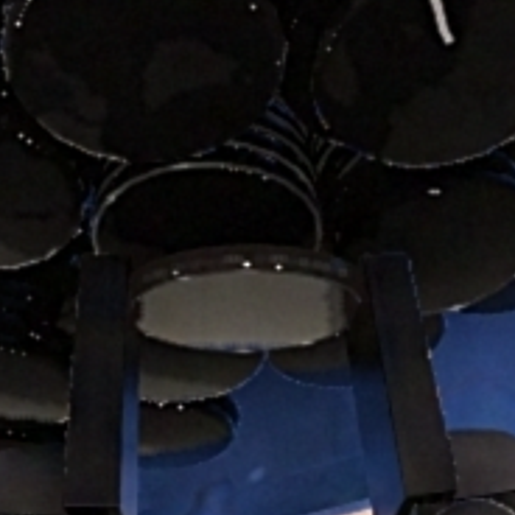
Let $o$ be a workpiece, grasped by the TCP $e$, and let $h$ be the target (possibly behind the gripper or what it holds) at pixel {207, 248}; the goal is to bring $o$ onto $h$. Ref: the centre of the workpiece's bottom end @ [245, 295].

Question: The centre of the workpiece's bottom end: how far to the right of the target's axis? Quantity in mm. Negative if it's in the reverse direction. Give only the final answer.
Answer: 5.3
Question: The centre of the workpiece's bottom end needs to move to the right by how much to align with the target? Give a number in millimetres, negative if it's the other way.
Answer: -5.3
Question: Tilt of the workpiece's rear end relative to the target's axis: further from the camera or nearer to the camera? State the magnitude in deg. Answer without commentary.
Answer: Further, 13°
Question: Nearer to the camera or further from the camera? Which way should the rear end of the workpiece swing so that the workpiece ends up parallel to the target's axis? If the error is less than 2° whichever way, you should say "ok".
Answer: Nearer
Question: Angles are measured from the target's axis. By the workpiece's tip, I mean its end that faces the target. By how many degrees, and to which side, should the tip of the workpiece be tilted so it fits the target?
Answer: 2° to the left
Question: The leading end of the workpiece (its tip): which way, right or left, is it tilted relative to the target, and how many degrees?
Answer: Right, 2°
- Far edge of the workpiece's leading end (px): [246, 335]
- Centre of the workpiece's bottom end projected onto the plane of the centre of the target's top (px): [241, 245]
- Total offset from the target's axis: 5.3 mm
